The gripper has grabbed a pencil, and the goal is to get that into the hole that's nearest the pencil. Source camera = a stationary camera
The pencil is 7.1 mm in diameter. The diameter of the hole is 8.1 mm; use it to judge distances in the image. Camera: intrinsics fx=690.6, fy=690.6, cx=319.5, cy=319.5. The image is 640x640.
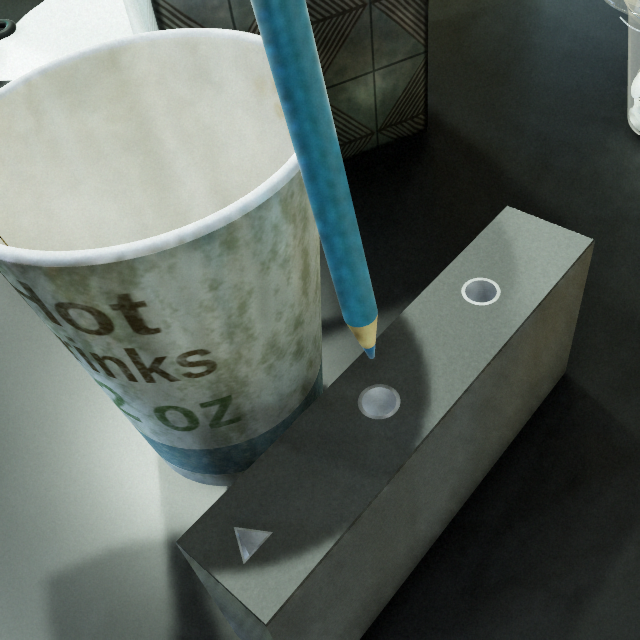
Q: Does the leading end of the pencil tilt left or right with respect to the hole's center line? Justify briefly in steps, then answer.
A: Leading end at (371, 357)
50 mm back along its center line: (323, 173)
If it were straight, that would be at (350, 168)
The difference has a component of 27.6 px left
At about 6.09 px/mm, that's 27.6 / 6.09 = 4.5 mm
Its rear end leans asin(4.5 / 50) = 5° that way, so its leading end points right
Answer: Right

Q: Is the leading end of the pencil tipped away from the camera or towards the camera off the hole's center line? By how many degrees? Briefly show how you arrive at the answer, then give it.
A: Leading end at (371, 357)
50 mm back along its center line: (323, 173)
If it were straight, that would be at (350, 168)
The difference has a component of 1.3 px towards the camera
At about 3.65 px/mm, that's 1.3 / 3.65 = 0.4 mm
Its rear end leans asin(0.4 / 50) = 0° that way
Answer: 0 degrees
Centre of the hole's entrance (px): (379, 401)
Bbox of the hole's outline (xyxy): [361, 387, 396, 415]
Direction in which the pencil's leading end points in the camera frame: [0.21, 0.64, 0.74]
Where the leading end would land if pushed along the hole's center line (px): (376, 399)
